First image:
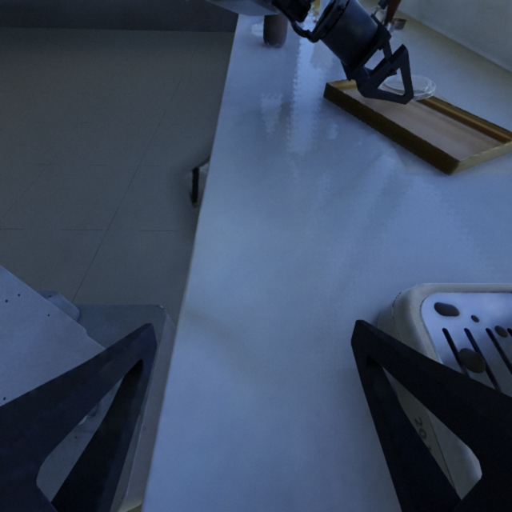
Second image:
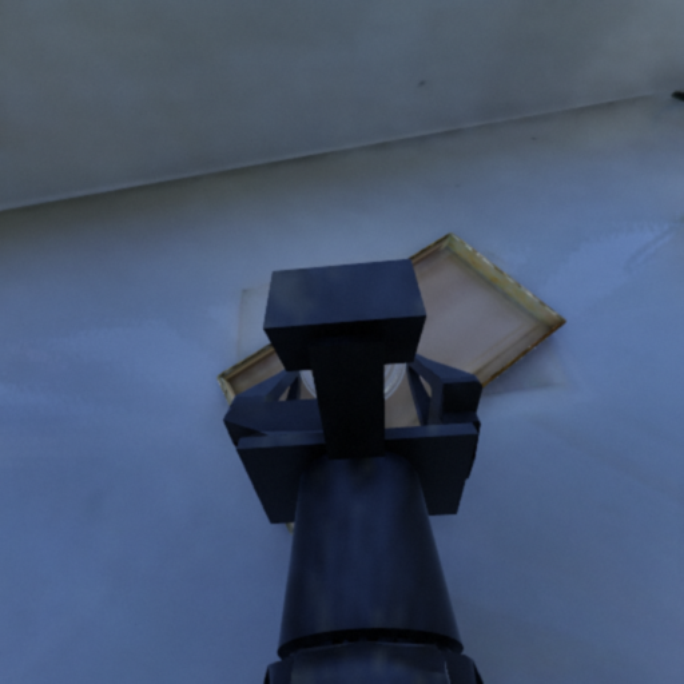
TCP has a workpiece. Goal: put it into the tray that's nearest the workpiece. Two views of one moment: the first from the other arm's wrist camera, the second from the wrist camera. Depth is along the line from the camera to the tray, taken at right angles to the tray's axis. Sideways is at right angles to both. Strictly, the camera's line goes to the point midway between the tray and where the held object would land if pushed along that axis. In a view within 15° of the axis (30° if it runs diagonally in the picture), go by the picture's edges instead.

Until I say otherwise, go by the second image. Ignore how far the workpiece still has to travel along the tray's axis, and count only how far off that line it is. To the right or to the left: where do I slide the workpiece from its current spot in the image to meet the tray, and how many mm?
To the right, 32.5 mm
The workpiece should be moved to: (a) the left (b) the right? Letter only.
b
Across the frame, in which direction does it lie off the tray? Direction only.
left
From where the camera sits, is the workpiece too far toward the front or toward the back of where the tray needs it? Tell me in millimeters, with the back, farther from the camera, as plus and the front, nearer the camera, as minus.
-13.0 mm
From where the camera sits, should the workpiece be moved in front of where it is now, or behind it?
behind
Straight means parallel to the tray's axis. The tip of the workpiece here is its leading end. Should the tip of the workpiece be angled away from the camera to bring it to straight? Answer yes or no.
no
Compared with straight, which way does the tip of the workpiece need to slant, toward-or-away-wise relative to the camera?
Toward the camera
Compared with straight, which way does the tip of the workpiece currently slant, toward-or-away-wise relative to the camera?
Away from the camera
